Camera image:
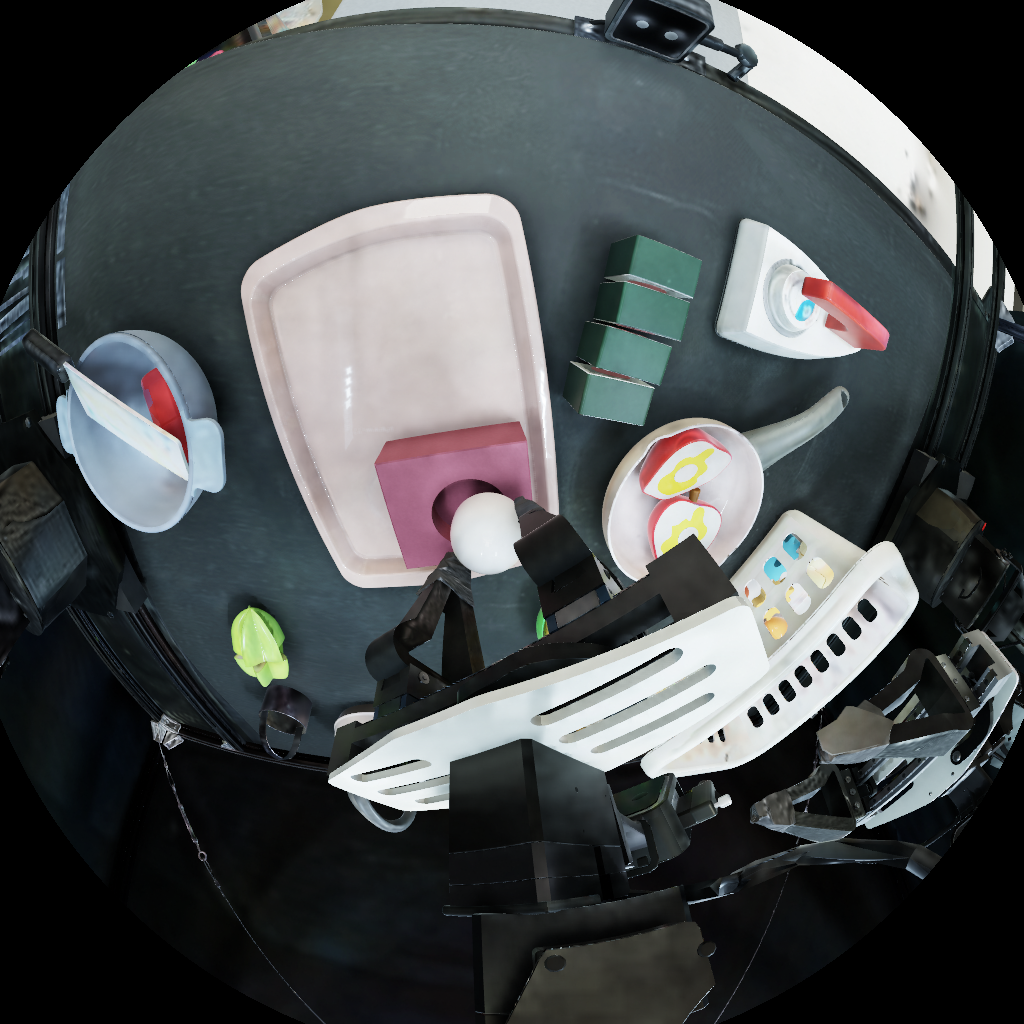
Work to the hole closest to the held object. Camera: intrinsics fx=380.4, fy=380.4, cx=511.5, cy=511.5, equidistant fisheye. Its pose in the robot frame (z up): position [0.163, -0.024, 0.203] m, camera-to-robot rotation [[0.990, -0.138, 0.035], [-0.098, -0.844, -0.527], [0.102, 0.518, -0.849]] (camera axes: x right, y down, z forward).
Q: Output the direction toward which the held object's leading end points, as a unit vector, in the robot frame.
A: [0.10, -0.15, -0.98]

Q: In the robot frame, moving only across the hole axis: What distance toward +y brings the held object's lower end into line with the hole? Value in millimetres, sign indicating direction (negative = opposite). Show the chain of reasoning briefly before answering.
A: Move to the right ≈ -9.5 mm, along [1.00, -0.09, 0.00]
Move away from the viewer ≈ -4.1 mm, along [-0.09, -1.00, 0.00]
y: -9.5 × -0.09 + -4.1 × -1.0 = 5.0 mm
Answer: +5.0

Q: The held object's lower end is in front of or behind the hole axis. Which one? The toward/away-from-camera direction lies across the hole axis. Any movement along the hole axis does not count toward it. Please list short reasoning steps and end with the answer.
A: Leading end at (490,526), hole at (470,514)
Gap along the axis ≈ 6.6 mm
Pushed straight in, it lands at (489,520)
Its miss has a component of 6.7 px away from the viewer
Scale that way ≈ 1.62 px/mm
Offset = 6.7 / 1.62 = 4.1 mm
Answer: Behind

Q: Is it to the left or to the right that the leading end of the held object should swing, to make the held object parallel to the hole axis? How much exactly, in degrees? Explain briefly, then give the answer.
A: Leading end at (490,526)
30 mm back along its center line: (485,556)
If it were straight, that would be at (493,563)
The difference has a component of 7.8 px to the left
At about 2.25 px/mm, that's 7.8 / 2.25 = 3.5 mm
Its back end leans asin(3.5 / 30) = 7° that way, so its leading end points to the right
Answer: 7 degrees left

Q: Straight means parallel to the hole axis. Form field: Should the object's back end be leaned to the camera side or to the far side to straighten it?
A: The back end should be leaned 8° to the far side.

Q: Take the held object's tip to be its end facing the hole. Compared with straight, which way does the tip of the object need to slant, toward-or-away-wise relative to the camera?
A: Toward the camera

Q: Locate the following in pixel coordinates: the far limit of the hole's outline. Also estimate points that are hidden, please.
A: (473,546)

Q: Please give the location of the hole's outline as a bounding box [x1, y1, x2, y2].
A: [431, 479, 509, 546]

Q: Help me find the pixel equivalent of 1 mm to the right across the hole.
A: 1.9

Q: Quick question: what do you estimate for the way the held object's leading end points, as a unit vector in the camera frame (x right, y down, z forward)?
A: [0.02, -0.40, 0.92]
